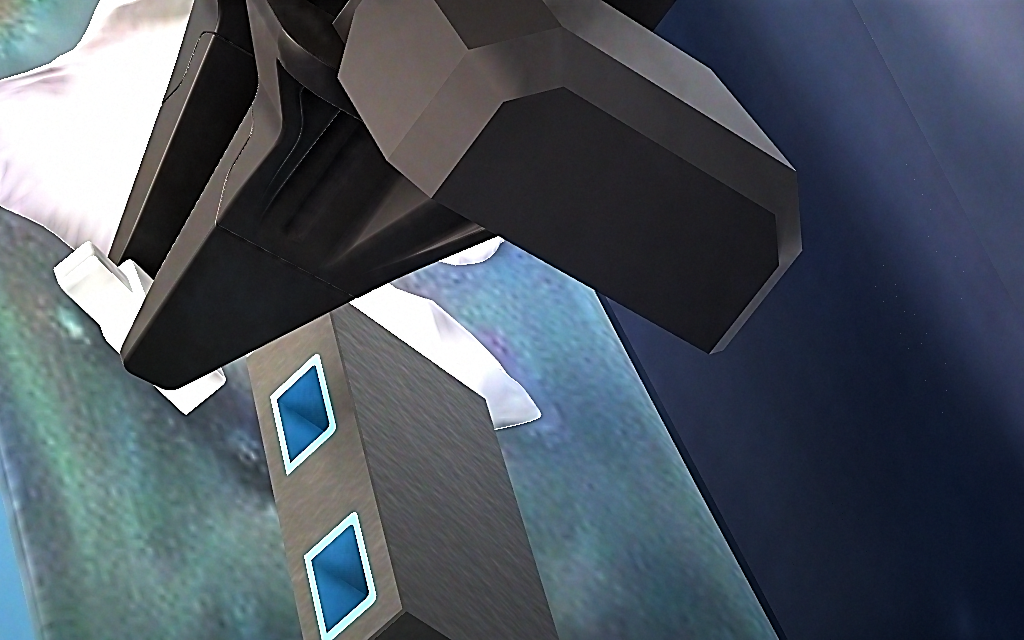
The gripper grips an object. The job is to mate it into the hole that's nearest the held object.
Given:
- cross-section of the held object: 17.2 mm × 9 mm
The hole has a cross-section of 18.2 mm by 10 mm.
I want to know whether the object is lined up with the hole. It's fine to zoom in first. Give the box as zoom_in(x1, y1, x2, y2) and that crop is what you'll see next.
zoom_in(0, 100, 490, 590)
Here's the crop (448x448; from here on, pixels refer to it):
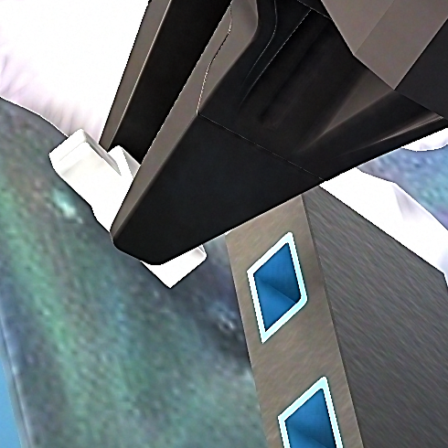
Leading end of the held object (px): [181, 250]
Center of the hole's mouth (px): [276, 285]
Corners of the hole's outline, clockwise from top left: [252, 273], [288, 240], [301, 298], [265, 332]
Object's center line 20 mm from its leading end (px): [112, 185]
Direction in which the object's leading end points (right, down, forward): [0.56, 0.60, 0.57]
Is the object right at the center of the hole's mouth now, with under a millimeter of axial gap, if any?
No
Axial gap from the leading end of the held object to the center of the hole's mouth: 22.2 mm
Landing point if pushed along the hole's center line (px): [268, 308]
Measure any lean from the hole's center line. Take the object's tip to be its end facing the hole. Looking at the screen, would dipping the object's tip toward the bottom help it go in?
No
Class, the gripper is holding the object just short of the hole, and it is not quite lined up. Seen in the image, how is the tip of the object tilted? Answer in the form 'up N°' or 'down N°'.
down 8°
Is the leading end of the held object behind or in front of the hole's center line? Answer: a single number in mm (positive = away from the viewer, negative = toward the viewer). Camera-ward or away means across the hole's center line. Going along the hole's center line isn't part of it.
-2.1
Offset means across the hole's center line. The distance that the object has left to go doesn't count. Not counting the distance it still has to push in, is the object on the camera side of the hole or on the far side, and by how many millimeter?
On the camera side, 2.1 mm.
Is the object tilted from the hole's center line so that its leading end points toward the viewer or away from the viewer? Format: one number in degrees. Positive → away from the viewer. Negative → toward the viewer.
4
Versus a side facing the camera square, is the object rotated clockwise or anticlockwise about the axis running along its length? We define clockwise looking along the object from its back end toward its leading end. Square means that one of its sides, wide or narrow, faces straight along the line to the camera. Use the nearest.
Clockwise
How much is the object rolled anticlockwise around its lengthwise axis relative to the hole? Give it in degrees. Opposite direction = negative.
7
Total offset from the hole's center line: 4.9 mm
